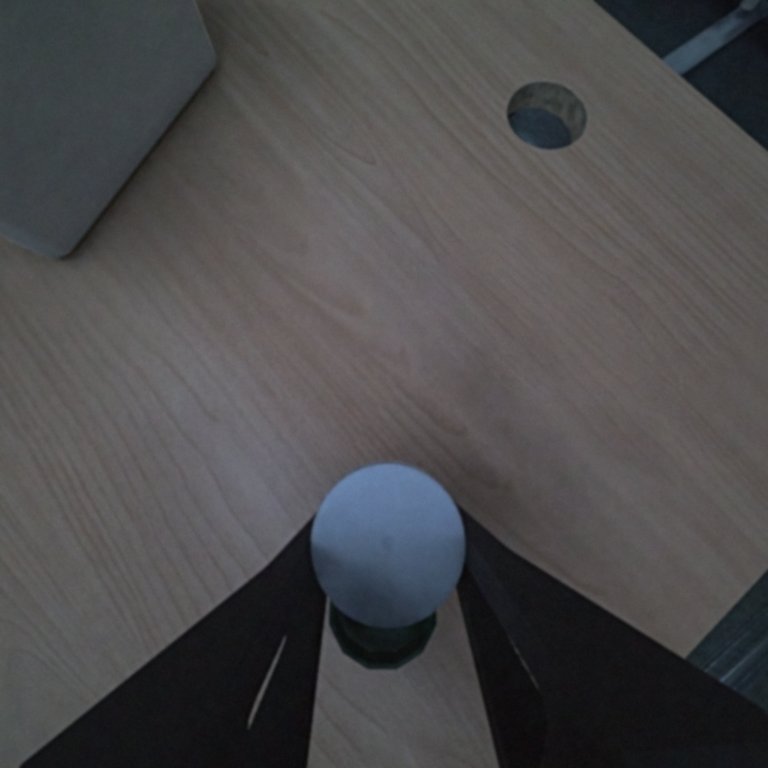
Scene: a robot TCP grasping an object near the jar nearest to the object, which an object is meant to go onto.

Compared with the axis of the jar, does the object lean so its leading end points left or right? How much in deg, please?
0°
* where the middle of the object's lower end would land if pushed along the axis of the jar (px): [386, 519]
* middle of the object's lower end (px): [387, 532]
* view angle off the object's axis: 15°
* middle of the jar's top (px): [382, 609]
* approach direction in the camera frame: [-0.01, 0.16, 0.99]
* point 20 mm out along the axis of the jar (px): [383, 649]
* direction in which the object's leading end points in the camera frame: [0.00, 0.16, 0.99]
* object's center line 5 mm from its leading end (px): [387, 538]

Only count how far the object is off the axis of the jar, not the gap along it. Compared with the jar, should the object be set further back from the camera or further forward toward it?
Further back
